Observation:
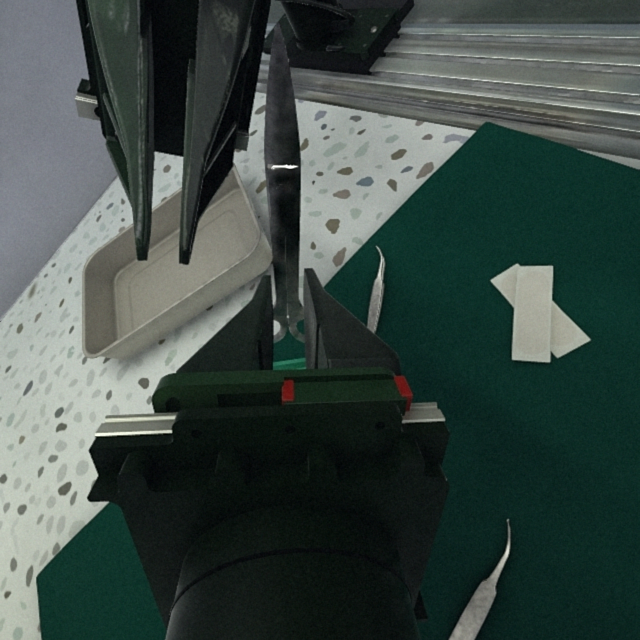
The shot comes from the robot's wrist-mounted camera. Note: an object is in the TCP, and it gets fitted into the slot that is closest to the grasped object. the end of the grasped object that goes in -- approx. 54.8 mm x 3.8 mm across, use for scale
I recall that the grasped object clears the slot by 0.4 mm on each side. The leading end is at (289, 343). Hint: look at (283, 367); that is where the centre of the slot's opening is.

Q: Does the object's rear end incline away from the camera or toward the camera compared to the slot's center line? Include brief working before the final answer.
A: Leading end at (289, 343)
50 mm back along its center line: (286, 275)
If it were straight, that would be at (285, 268)
The difference has a component of 6.5 px toward the camera
At about 1.31 px/mm, that's 6.5 / 1.31 = 5.0 mm
Its rear end leans asin(5.0 / 50) = 6° that way, so its leading end points away from the camera
So: toward

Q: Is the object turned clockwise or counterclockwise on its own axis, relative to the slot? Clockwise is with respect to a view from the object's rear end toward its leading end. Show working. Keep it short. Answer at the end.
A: Across its leading end, its midline runs from (252, 344) to (325, 342)
Matched to the slot, that would run from (252, 348) to (324, 338)
So it's rolled about 8° clockwise
So: clockwise

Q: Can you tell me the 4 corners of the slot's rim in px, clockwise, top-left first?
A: (235, 371), (328, 357), (329, 363), (235, 377)

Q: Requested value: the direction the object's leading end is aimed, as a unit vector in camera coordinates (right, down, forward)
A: [-0.04, 0.66, 0.75]

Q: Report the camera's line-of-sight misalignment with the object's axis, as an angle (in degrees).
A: 37 deg

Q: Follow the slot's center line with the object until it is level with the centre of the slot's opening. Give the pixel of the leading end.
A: (290, 367)

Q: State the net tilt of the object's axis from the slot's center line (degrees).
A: 6 deg
